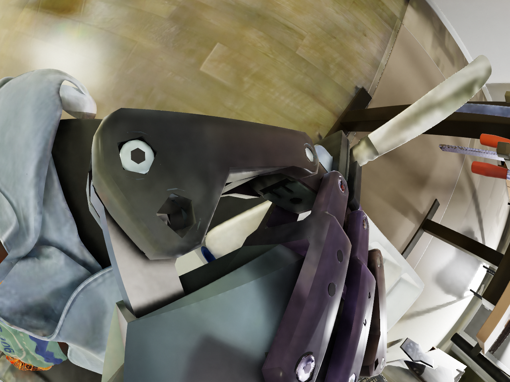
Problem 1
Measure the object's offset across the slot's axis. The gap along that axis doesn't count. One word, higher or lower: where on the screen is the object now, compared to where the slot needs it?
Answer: higher

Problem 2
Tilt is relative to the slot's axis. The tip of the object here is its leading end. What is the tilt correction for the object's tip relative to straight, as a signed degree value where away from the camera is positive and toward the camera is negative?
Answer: +6.8°

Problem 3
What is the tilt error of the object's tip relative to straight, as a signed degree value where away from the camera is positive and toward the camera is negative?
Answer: -6.8°

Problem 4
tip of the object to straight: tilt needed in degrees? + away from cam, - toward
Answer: +6.8°
